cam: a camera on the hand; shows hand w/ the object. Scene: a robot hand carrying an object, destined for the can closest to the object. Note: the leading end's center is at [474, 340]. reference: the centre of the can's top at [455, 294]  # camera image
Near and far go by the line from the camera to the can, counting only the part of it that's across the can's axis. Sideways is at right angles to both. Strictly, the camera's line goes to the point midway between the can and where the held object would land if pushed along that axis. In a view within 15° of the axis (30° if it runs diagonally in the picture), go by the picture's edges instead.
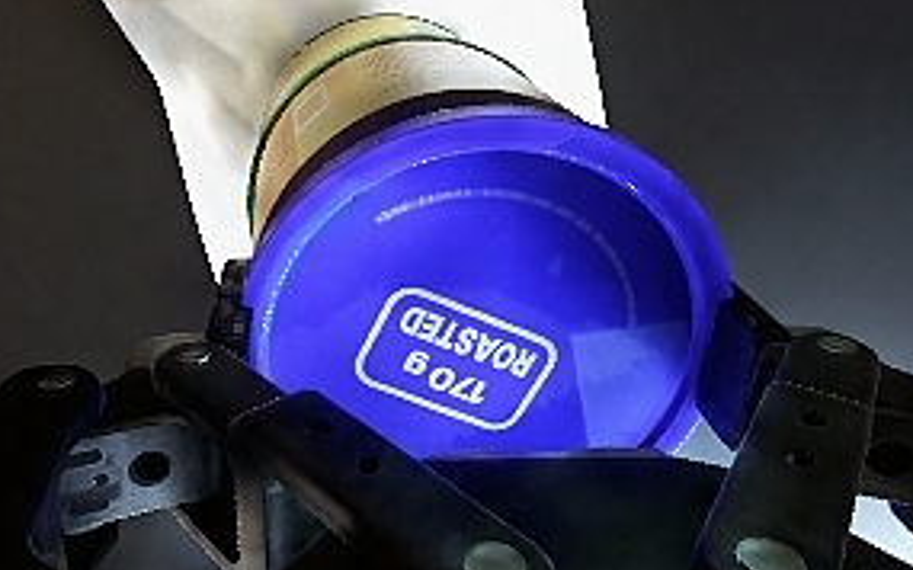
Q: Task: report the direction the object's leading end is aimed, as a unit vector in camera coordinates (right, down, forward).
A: [-0.02, -0.45, 0.89]
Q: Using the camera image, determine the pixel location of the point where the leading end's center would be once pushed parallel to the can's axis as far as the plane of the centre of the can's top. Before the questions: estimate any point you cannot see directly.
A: [455, 300]
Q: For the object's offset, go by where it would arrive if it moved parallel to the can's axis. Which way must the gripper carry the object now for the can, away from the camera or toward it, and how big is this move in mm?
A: Toward the camera, 1.2 mm.
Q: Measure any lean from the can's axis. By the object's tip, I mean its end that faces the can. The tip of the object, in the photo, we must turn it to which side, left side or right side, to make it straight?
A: left
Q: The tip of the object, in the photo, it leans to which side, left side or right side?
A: right
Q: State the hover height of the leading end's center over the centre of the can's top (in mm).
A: 17.2
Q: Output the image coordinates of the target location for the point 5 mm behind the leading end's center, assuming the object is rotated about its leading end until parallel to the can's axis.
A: [480, 354]
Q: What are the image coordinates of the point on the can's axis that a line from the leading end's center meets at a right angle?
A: [474, 334]
